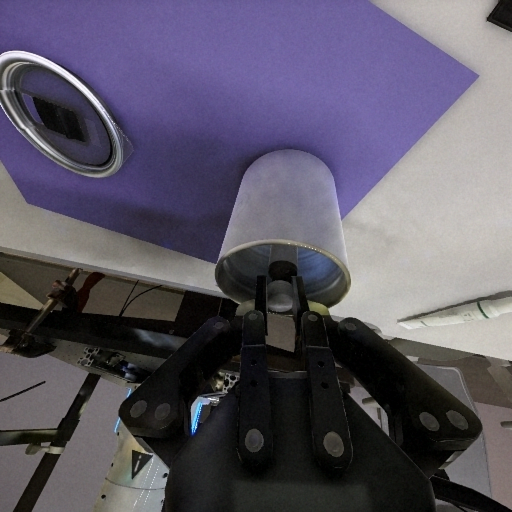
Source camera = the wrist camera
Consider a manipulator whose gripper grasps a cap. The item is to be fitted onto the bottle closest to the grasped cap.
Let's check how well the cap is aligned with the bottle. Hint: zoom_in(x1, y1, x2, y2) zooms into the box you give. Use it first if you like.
zoom_in(220, 240, 320, 340)
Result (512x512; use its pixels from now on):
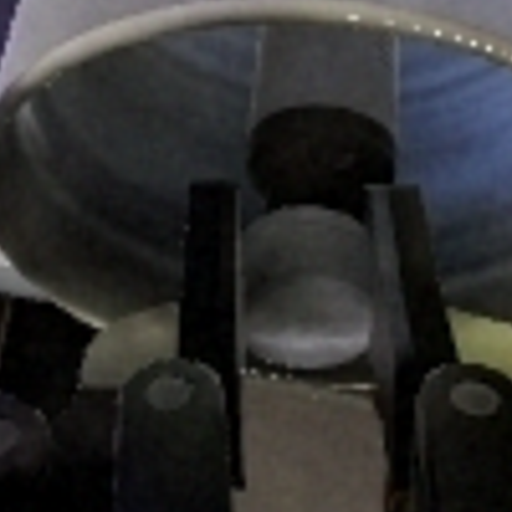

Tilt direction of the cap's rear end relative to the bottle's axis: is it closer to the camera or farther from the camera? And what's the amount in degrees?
closer, 11°

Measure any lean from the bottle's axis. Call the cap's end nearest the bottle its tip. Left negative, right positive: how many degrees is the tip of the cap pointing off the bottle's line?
-5°

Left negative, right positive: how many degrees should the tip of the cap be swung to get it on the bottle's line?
5°

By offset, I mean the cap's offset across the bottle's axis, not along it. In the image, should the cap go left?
No

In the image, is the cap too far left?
Yes

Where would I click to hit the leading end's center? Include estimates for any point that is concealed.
[304, 254]

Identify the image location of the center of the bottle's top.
[316, 225]

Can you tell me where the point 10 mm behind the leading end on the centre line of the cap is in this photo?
[307, 306]

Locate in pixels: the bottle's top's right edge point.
[369, 229]

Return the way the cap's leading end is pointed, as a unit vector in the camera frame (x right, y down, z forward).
[0.04, -0.64, 0.77]

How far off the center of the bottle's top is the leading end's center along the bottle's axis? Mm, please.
4.8 mm

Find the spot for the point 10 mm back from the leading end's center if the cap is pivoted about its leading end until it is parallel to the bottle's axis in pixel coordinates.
[300, 313]

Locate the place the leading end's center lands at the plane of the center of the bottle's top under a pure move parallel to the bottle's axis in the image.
[306, 227]
